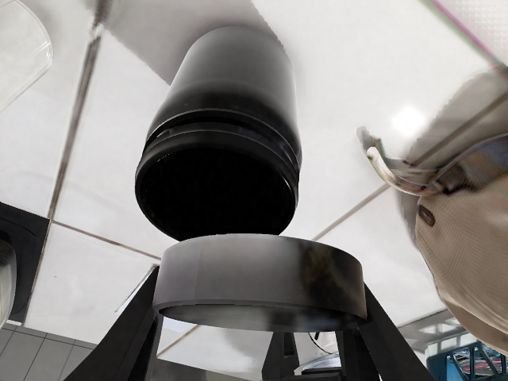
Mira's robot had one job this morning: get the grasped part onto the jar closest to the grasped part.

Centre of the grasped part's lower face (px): (260, 268)
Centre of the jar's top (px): (215, 206)
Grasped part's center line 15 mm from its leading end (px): (258, 315)
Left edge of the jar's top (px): (133, 197)
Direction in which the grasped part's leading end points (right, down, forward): [0.06, -0.88, 0.48]
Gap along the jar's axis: 18.6 mm
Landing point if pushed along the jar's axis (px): (262, 224)
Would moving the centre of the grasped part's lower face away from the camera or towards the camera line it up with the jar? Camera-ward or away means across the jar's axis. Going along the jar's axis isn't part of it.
Towards
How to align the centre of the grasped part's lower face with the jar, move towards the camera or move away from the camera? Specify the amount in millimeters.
Towards, 7.5 mm
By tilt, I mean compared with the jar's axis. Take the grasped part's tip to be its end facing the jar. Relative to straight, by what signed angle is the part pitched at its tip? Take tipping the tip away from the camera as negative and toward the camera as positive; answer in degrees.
+16°
